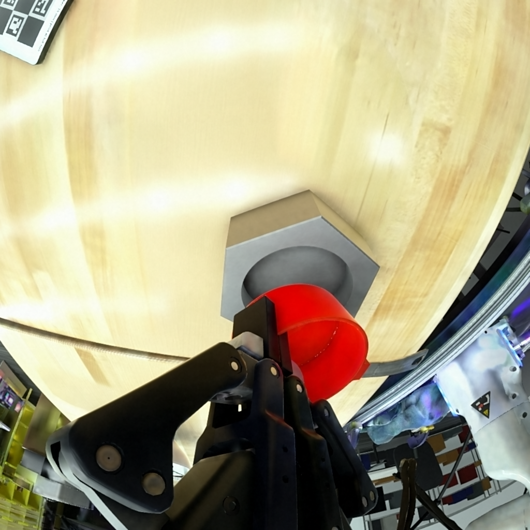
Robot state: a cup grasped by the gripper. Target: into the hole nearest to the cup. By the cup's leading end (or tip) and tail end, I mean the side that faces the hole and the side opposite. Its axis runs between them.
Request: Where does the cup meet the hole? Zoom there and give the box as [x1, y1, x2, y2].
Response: [180, 220, 390, 430]
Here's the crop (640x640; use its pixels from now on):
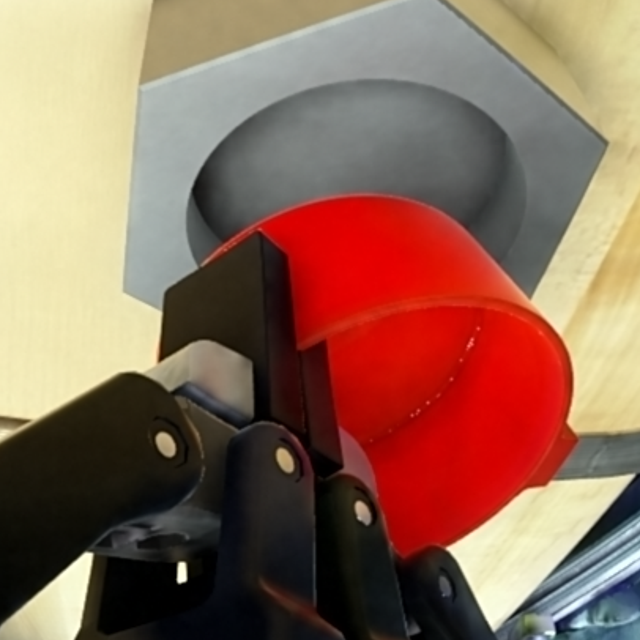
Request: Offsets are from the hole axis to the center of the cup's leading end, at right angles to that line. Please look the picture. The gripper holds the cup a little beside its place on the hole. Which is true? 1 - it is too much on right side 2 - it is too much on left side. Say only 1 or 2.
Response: 2
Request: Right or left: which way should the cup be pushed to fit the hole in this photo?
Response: It should be pushed to the right.
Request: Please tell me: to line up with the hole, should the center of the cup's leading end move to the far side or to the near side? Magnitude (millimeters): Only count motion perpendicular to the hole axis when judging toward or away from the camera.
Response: 10.9 mm to the near side
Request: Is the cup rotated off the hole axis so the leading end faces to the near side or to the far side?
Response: Far side
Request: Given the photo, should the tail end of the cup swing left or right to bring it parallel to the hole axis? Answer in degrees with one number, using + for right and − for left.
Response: -14
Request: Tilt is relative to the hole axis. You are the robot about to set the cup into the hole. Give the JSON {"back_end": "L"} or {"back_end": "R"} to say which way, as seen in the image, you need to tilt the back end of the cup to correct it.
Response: {"back_end": "L"}
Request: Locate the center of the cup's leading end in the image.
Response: x=327, y=339
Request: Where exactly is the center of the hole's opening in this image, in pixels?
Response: x=359, y=224
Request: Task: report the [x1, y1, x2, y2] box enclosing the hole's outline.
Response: [186, 79, 526, 335]
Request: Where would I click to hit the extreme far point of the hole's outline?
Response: x=371, y=333
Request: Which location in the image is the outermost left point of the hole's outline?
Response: x=189, y=248
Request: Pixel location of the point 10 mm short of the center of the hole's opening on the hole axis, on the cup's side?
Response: x=365, y=258
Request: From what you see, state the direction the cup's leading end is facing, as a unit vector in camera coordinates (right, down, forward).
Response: [-0.24, -0.44, 0.86]
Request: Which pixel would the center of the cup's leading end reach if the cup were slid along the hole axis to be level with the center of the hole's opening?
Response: x=319, y=267
